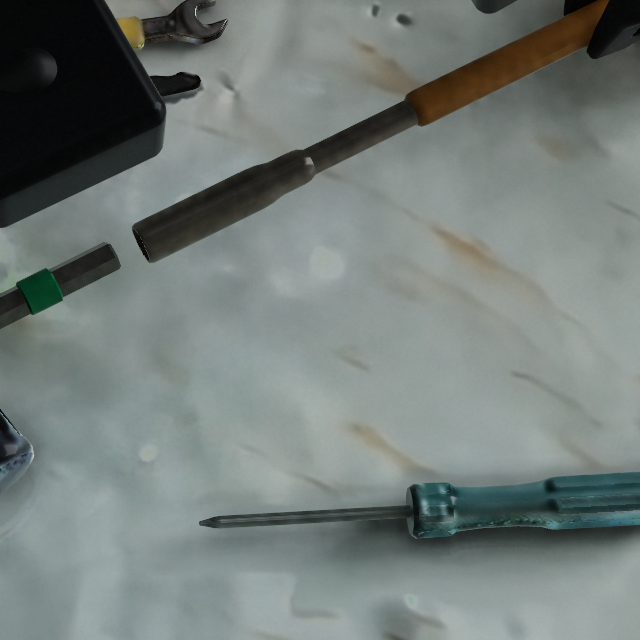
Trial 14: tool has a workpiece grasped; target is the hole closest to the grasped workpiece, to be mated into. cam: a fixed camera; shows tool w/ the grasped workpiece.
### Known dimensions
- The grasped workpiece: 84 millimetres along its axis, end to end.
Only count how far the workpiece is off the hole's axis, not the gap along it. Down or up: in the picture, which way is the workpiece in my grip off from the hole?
up
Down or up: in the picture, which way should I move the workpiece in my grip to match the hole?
down
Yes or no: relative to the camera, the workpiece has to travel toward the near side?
Yes
